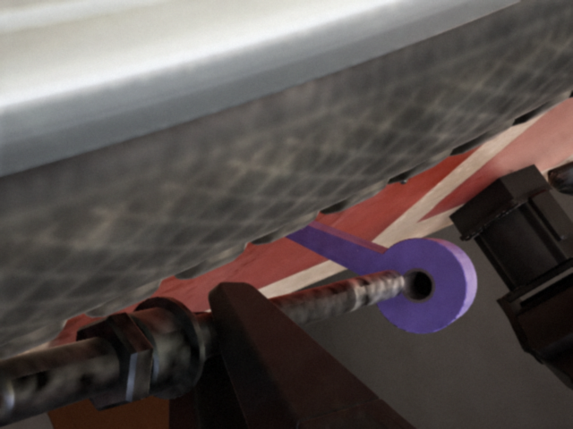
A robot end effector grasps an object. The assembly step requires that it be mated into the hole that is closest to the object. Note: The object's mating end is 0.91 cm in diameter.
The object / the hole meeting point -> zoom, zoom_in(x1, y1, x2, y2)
zoom_in(340, 220, 450, 330)
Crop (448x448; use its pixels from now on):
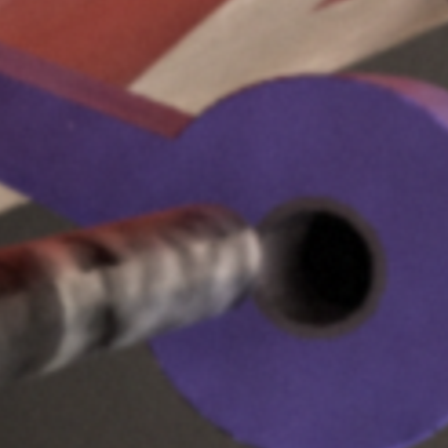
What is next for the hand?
Swing the object's tail end 8° right and 3° up in the image, pivoting on its leading end. Shift the object 5 mm right and 2 mm down in the image. Then push it straight in.
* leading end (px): [215, 256]
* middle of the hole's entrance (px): [314, 268]
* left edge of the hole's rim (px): [256, 266]
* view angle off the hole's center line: 13°
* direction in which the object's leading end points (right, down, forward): [0.54, -0.01, 0.84]
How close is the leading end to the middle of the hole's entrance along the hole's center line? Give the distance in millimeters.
Hard to tell from nearly end-on: probably 1 to 24 mm. A look from the side would settle it.
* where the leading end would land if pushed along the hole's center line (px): [263, 245]
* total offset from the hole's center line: 5 mm
